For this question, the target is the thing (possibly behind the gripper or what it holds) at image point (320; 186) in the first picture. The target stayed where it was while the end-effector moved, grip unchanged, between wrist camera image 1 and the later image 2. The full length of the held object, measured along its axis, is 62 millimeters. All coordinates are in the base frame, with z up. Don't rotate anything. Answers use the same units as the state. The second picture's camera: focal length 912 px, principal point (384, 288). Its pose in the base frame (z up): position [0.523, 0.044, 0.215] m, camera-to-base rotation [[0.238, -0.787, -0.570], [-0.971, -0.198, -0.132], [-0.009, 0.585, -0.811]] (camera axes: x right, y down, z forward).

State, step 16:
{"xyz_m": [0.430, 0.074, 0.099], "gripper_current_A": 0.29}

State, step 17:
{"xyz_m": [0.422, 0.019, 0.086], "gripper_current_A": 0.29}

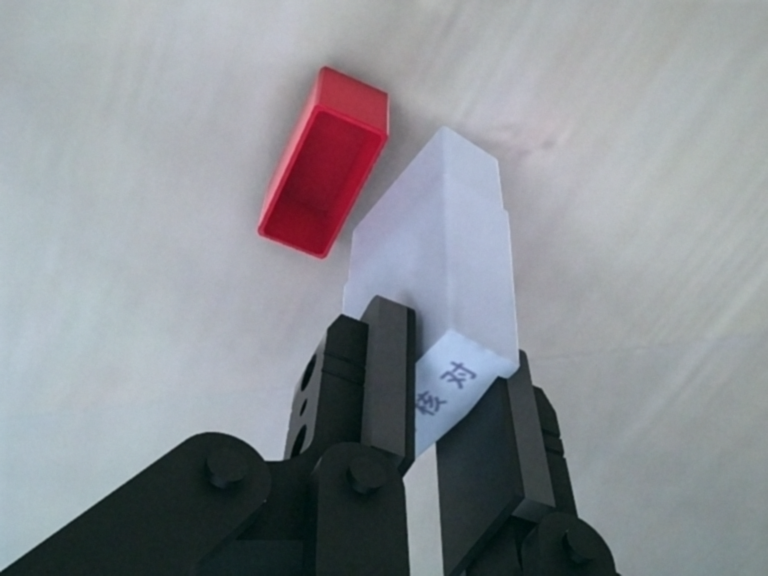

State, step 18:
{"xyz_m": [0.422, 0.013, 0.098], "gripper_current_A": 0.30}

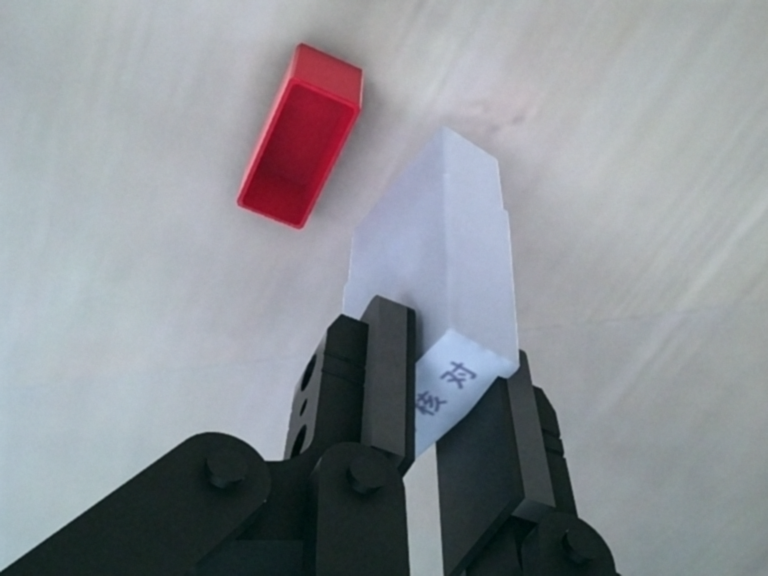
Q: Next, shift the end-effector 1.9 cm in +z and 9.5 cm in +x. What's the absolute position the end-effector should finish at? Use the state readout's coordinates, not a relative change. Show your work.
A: Now at [0.422, 0.013, 0.098]
Move by [0.095, 0.000, 0.019]
x: 0.422 + 0.095 = 0.517
y: 0.013 + 0.000 = 0.013
z: 0.098 + 0.019 = 0.117
So: [0.517, 0.013, 0.117]
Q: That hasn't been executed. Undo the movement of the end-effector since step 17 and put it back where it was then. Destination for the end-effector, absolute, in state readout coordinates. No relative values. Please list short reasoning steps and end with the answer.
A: Now at [0.422, 0.013, 0.098]
Move by [0.000, 0.006, -0.012]
x: 0.422 + 0.000 = 0.422
y: 0.013 + 0.006 = 0.019
z: 0.098 - 0.012 = 0.086
So: [0.422, 0.019, 0.086]
